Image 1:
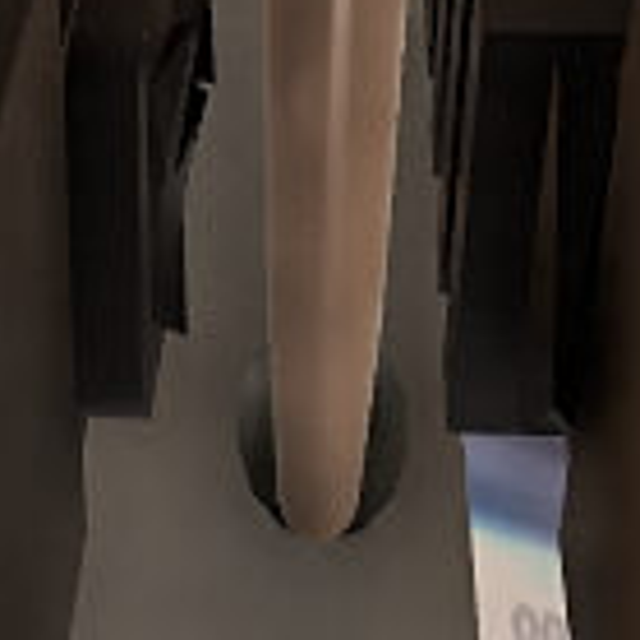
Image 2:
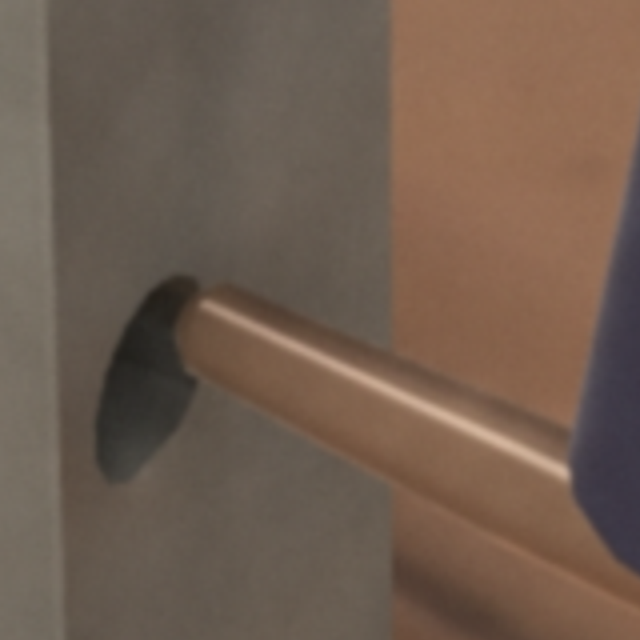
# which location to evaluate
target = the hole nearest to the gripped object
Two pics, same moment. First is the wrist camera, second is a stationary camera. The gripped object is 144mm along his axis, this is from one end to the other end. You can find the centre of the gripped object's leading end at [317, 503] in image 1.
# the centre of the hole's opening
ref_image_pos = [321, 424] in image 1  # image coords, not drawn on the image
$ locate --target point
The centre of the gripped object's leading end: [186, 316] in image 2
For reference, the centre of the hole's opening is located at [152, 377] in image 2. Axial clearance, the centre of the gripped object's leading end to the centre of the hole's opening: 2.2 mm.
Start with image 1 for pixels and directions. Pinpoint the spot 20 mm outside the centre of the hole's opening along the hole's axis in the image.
[331, 279]
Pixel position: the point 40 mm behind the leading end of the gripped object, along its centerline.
[331, 76]
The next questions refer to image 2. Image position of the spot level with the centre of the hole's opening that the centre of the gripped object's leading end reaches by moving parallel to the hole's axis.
[153, 304]
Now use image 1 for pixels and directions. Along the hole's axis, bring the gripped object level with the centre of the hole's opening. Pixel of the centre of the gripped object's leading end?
[316, 517]
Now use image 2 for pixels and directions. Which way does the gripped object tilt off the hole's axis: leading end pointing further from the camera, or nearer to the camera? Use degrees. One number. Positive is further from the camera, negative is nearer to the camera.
-6
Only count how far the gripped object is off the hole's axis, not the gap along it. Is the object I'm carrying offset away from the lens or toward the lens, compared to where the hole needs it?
It's offset toward the lens.
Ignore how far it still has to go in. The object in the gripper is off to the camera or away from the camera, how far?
To the camera, 3.6 mm.
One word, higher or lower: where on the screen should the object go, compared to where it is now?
lower
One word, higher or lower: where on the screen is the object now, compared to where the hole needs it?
higher
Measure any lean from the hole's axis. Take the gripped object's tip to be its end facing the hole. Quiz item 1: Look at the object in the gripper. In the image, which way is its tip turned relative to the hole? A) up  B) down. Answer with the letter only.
A
